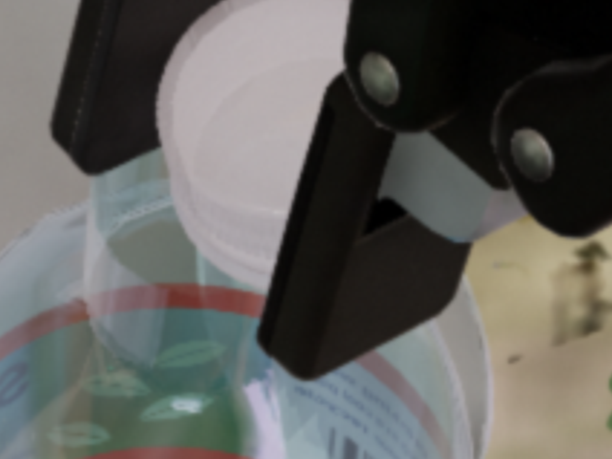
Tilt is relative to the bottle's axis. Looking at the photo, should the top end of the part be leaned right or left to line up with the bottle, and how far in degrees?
Right, 10°
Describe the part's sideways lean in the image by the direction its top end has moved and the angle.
Left, 10°
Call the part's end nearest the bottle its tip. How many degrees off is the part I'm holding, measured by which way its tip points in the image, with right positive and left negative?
10°
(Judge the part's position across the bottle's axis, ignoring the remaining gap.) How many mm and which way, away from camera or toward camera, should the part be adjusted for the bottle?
5.4 mm away from the camera.
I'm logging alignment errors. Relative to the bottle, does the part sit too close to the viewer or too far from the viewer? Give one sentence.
It sits too close to the viewer.
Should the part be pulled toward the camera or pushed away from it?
pushed
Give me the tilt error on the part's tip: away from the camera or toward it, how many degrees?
Away from the camera, 11°
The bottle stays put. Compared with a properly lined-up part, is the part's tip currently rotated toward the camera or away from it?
The tip is rotated 11° away from the camera.
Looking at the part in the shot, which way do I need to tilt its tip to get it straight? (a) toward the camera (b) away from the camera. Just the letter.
a
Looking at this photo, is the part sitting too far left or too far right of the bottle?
It's sitting too far right.
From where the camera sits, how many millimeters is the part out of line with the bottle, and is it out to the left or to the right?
10.0 mm, to the right
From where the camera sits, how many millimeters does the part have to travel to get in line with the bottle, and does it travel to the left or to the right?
10.0 mm, to the left
